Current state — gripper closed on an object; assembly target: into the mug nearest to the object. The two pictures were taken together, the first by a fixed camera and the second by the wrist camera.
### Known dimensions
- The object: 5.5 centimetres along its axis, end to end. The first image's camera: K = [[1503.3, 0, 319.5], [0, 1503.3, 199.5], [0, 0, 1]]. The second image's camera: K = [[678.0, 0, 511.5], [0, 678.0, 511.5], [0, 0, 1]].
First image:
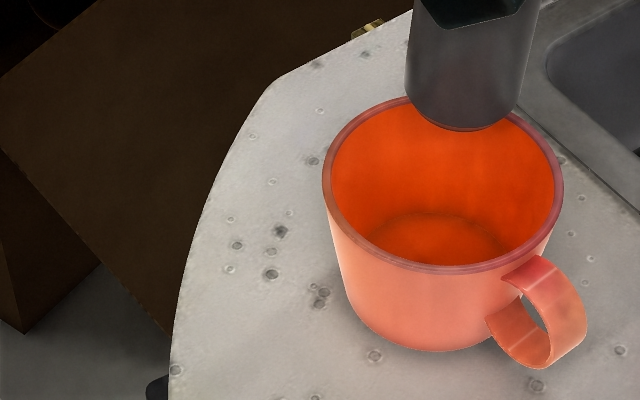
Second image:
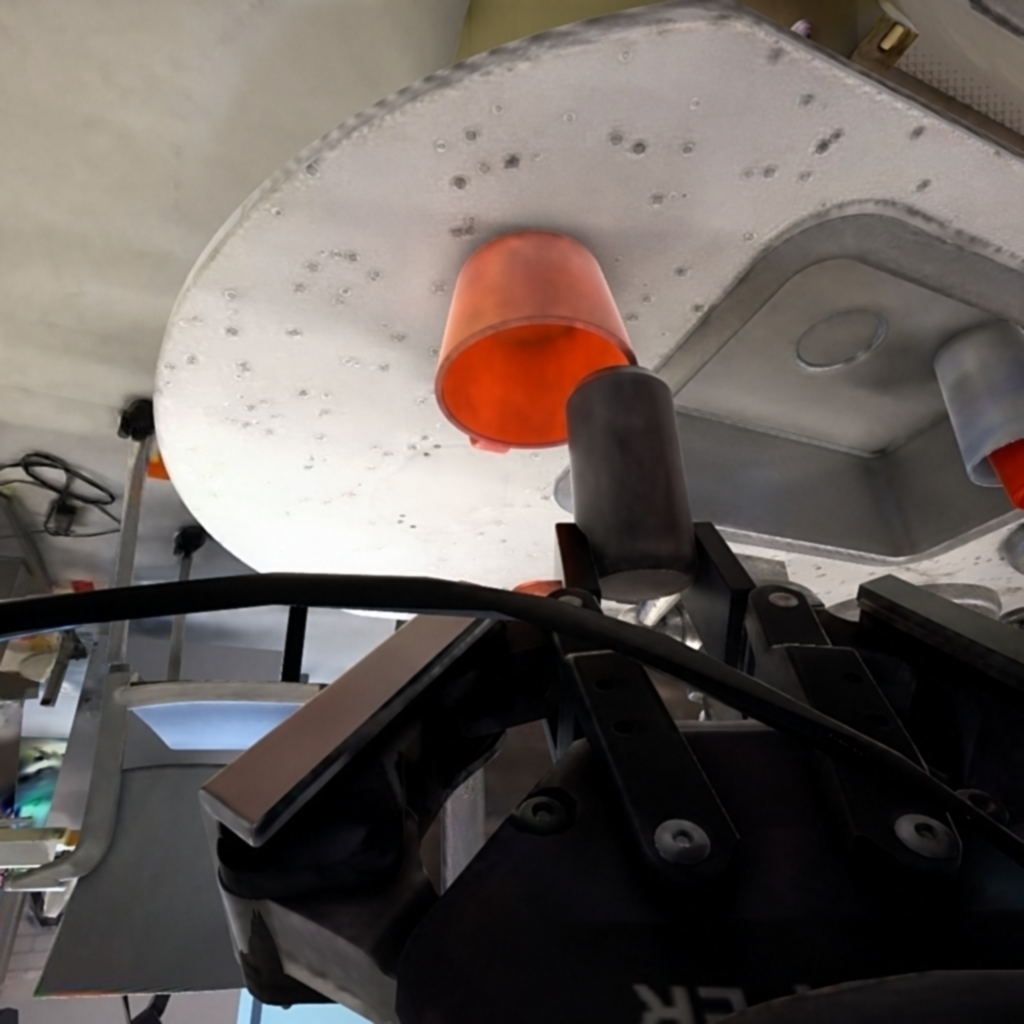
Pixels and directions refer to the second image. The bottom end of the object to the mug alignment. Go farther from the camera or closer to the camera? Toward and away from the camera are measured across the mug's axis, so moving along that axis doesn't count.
Farther
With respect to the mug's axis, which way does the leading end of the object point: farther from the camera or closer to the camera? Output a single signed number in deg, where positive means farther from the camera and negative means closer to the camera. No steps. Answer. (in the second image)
-4
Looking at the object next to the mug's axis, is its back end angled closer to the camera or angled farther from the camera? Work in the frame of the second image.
Farther
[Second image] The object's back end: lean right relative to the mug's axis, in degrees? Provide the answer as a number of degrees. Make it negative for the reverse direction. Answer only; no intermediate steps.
-1
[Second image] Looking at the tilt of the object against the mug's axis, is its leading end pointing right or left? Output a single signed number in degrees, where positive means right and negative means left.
1
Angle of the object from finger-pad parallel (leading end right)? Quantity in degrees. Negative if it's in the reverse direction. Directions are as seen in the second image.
-1
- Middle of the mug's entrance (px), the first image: (442, 177)
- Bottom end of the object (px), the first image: (459, 95)
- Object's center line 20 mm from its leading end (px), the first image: (470, 37)
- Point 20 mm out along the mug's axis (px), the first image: (448, 118)
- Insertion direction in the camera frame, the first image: [0.00, 0.66, 0.76]
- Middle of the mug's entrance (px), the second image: (537, 392)
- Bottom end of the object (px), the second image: (616, 391)
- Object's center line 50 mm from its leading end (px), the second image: (637, 567)
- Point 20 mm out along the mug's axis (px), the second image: (541, 452)
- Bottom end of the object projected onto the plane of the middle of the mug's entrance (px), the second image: (614, 374)
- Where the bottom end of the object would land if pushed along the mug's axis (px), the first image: (457, 112)
